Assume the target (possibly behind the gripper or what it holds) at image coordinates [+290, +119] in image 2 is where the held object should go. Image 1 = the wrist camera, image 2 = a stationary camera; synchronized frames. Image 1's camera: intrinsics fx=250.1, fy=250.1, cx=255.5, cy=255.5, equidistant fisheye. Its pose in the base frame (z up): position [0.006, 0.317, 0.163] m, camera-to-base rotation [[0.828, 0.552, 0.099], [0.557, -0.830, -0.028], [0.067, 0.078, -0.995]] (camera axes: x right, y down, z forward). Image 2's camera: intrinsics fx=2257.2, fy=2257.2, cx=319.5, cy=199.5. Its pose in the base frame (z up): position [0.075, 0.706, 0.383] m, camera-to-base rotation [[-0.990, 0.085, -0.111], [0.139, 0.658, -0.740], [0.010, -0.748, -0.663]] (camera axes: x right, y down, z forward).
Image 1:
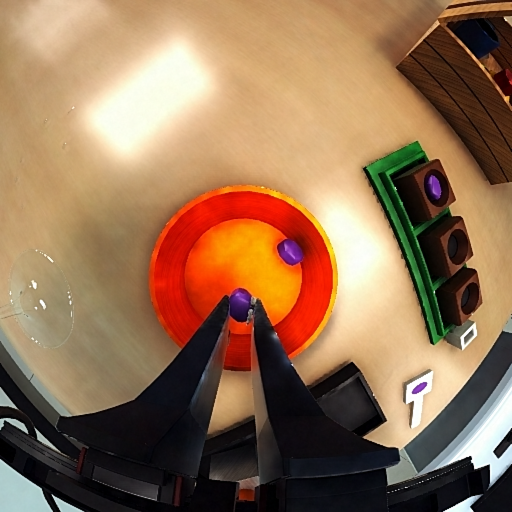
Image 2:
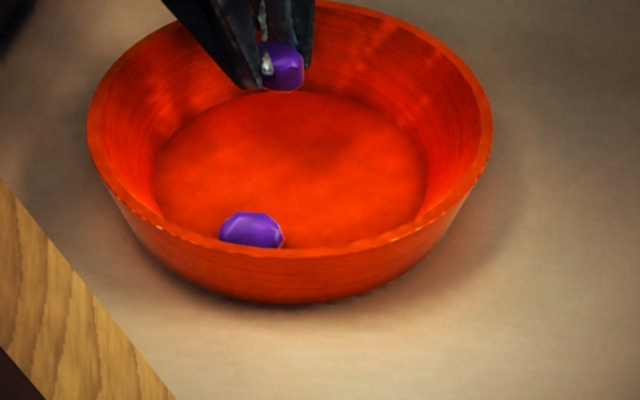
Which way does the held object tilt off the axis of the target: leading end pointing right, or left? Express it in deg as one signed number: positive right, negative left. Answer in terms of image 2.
+2
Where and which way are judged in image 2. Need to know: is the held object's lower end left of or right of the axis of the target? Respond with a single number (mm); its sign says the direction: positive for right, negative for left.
-3.3
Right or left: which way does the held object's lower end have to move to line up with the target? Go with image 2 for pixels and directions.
right
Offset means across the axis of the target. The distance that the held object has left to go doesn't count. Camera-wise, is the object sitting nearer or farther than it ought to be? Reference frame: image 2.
farther
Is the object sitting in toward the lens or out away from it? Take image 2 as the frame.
out
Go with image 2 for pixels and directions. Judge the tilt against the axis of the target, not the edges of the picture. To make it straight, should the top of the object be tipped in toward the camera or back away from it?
It should be tipped 9 degrees in toward the camera.
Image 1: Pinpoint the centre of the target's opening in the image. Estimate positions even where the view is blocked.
(244, 284)
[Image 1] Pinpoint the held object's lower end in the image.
(241, 301)
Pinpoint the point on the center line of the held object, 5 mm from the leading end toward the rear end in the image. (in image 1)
(240, 305)
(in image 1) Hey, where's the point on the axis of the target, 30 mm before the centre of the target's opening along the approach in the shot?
(245, 300)
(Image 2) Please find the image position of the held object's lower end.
(276, 83)
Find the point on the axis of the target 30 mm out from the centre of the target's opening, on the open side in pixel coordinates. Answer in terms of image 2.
(290, 17)
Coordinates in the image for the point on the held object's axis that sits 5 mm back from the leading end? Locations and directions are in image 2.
(275, 64)
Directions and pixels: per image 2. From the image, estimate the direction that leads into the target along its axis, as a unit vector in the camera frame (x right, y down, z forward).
[-0.01, 0.75, 0.66]
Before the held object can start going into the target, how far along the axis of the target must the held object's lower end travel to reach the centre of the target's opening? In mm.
6.1 mm
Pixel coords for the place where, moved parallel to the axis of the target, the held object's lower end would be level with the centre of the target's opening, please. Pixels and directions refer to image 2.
(276, 103)
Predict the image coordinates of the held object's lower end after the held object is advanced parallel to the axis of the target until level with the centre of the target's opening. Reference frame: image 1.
(241, 298)
